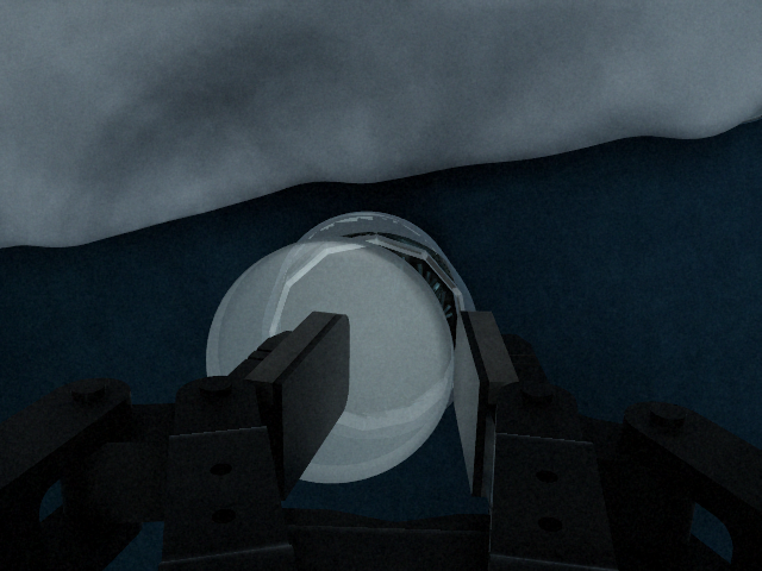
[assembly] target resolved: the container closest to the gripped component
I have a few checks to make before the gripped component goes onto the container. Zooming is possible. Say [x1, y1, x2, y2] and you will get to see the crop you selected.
[120, 140, 540, 560]
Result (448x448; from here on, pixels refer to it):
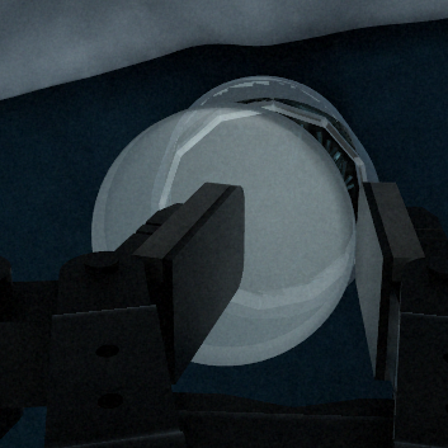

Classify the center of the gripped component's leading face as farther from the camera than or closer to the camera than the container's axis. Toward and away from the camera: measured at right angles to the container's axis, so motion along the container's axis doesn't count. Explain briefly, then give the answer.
Leading end at (228, 227), container at (267, 210)
Gap along the axis ≈ 5.2 mm
Pushed straight on, it lands at (228, 219)
Its miss has a component of 6.8 px farther from the camera
Scale that way ≈ 4.28 px/mm
Offset = 6.8 / 4.28 = 1.6 mm
Answer: Farther

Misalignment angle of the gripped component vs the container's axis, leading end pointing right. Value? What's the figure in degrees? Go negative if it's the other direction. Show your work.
Leading end at (228, 227)
10 mm back along its center line: (223, 237)
If it were straight, that would be at (227, 242)
The difference has a component of 3.5 px left
At about 4.9 px/mm, that's 3.5 / 4.9 = 0.7 mm
Its tail end leans asin(0.7 / 10) = 4° that way, so its leading end points right
Answer: 4

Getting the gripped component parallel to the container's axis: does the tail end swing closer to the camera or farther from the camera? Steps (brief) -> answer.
Leading end at (228, 227)
10 mm back along its center line: (223, 237)
If it were straight, that would be at (227, 242)
The difference has a component of 5.6 px closer to the camera
At about 4.63 px/mm, that's 5.6 / 4.63 = 1.2 mm
Its tail end leans asin(1.2 / 10) = 7° that way, so its leading end points farther from the camera
Answer: Farther

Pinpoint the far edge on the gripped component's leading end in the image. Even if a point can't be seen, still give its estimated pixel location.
(233, 347)

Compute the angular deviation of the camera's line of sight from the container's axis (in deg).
18°

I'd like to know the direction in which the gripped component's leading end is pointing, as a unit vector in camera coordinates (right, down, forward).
[0.02, -0.12, 0.99]
